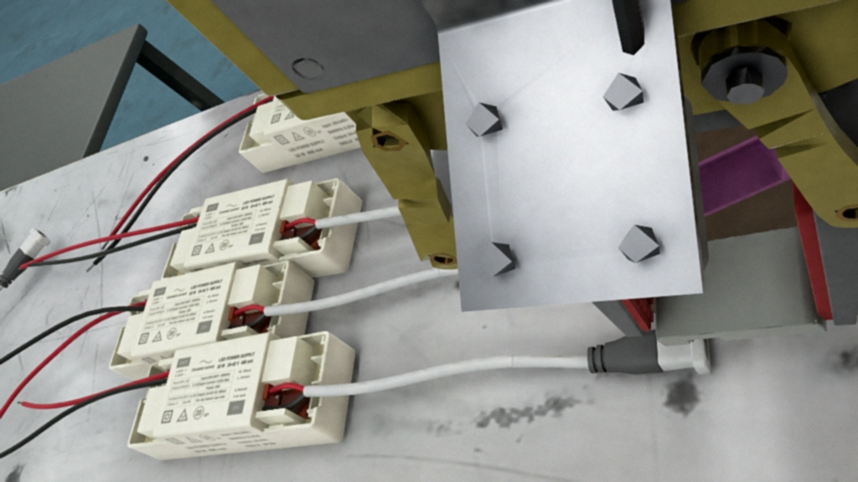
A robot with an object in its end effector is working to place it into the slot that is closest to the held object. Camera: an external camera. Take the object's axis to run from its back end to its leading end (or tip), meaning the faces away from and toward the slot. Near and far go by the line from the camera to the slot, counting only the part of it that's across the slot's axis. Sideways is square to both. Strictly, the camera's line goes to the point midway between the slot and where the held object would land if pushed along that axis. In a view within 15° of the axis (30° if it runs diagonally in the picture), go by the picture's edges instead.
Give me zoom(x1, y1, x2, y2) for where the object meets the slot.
zoom(498, 90, 858, 450)
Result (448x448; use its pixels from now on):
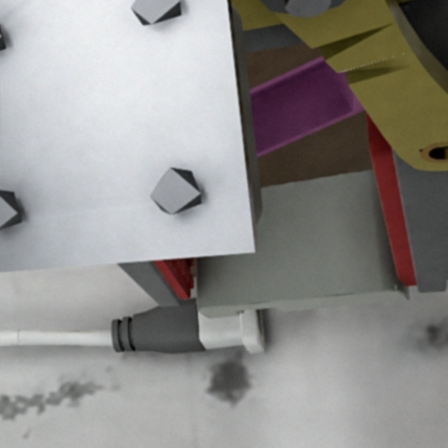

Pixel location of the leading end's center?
(295, 196)

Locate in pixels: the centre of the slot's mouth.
(257, 123)

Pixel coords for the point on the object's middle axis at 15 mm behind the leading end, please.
(300, 264)

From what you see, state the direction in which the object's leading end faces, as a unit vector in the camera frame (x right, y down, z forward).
[0.07, -0.93, 0.36]

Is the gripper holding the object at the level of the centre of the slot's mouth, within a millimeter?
no

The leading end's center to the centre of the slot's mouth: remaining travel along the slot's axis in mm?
22 mm

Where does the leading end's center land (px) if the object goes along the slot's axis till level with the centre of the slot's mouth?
(257, 121)

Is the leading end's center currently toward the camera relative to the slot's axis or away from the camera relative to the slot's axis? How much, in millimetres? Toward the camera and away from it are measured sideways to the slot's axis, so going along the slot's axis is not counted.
1 mm toward

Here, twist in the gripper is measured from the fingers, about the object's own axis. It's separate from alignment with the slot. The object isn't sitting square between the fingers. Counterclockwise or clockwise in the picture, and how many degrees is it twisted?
Counterclockwise, 9°

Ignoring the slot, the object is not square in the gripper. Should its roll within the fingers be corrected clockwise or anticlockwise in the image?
Clockwise

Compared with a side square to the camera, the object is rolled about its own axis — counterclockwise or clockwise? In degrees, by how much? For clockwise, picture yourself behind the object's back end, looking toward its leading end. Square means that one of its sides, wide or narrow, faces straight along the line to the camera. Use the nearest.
16° counterclockwise

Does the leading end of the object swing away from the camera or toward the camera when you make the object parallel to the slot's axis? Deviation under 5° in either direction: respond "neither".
away

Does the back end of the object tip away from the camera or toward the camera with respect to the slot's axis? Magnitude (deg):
10° away

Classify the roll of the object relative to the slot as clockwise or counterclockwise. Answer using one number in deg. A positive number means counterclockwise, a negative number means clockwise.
8
